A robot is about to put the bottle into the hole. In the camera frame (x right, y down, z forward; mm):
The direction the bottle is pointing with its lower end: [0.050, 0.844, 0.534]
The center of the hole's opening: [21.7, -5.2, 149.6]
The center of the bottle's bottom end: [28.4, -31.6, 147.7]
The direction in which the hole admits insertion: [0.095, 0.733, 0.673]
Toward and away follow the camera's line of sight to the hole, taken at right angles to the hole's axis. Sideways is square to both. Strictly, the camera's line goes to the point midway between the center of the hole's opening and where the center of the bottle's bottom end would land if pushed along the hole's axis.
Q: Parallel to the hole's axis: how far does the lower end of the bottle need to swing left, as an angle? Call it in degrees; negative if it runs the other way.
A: -1
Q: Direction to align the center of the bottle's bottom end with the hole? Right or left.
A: Left
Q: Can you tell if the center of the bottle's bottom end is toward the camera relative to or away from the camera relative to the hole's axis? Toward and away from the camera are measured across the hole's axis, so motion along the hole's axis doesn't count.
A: Away
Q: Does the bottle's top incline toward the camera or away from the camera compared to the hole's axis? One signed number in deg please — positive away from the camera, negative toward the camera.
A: 11
